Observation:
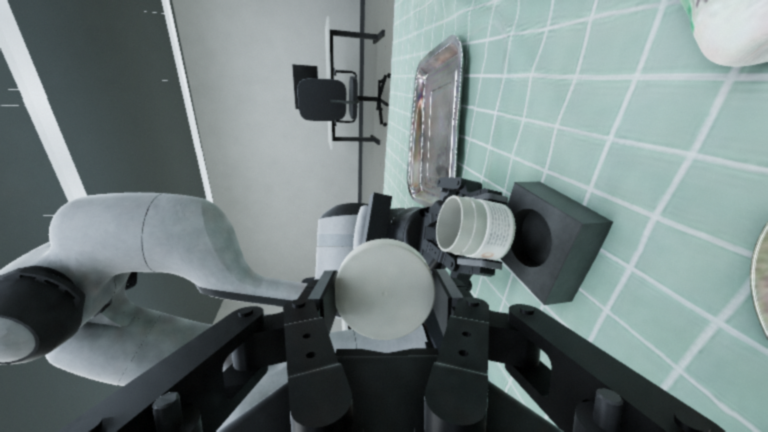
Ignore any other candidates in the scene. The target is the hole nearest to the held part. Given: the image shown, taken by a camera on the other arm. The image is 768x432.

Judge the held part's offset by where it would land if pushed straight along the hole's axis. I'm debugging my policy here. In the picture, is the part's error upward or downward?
Upward
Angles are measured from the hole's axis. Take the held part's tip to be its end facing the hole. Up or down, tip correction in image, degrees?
Up 13°
